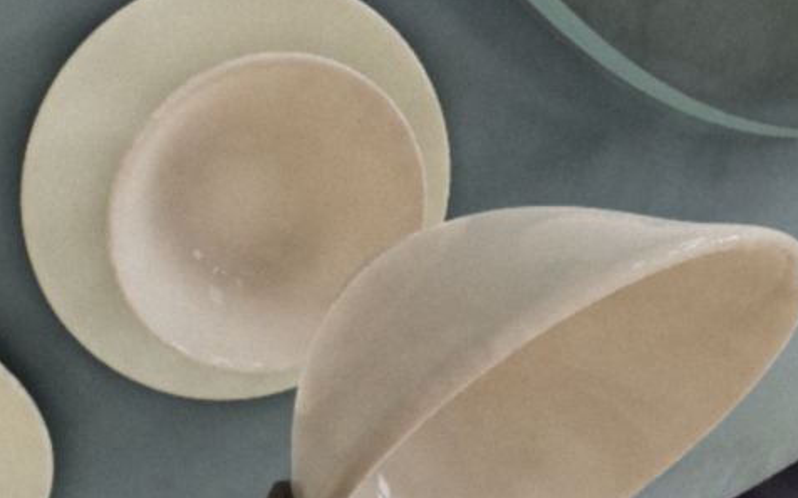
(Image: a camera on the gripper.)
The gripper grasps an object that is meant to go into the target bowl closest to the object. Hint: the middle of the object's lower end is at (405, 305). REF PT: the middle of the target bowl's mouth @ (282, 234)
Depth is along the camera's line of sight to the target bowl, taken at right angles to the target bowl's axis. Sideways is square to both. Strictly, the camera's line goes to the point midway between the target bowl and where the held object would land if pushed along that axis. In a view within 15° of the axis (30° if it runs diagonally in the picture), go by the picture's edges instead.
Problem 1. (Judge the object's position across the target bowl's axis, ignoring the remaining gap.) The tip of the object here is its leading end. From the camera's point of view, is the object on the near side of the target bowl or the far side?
The far side.

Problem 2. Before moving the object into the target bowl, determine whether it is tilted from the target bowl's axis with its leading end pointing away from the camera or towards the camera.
towards

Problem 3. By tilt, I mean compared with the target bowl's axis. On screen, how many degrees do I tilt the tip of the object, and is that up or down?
7°, down

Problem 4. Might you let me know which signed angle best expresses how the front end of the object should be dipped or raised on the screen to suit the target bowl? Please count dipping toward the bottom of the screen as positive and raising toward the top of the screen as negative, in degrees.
+7°
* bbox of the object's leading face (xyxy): [324, 227, 482, 369]
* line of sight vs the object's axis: 54°
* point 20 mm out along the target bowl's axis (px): (303, 256)
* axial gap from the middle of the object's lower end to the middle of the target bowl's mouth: 41.8 mm
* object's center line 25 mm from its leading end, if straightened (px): (462, 352)
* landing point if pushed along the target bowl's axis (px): (342, 252)
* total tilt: 12°
